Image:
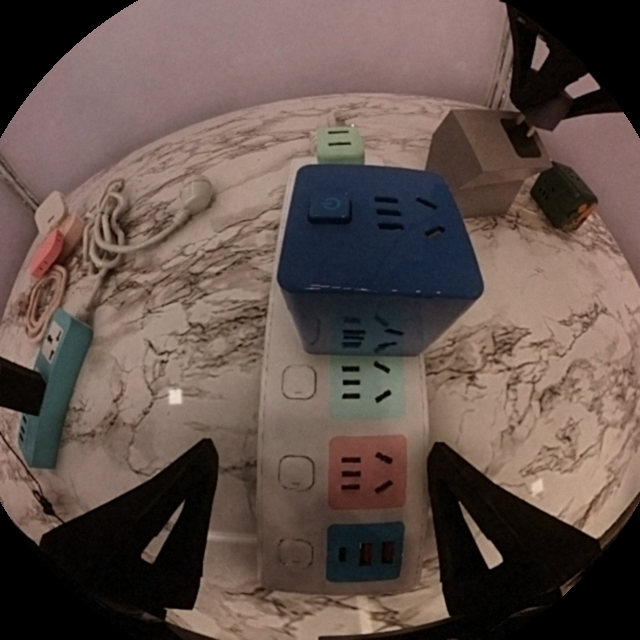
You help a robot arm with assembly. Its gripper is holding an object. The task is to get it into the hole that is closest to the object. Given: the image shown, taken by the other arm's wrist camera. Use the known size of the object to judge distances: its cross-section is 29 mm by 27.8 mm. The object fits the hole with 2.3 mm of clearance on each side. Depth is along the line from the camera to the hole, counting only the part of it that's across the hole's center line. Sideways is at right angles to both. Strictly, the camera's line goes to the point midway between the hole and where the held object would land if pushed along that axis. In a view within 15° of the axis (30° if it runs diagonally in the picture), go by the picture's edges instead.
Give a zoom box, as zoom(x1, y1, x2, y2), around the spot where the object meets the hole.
zoom(480, 80, 580, 180)
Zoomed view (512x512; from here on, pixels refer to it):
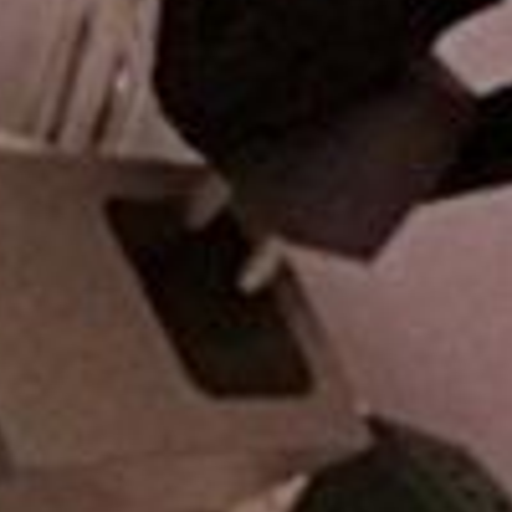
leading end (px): (216, 255)
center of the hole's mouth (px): (214, 295)
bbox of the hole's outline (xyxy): [91, 195, 323, 400]
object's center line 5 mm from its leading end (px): (232, 233)
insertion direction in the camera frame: [0.03, -0.15, 0.99]
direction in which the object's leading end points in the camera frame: [0.04, 0.16, 0.99]
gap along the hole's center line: 4.9 mm

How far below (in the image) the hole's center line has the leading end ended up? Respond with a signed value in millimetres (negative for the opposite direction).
-4.5
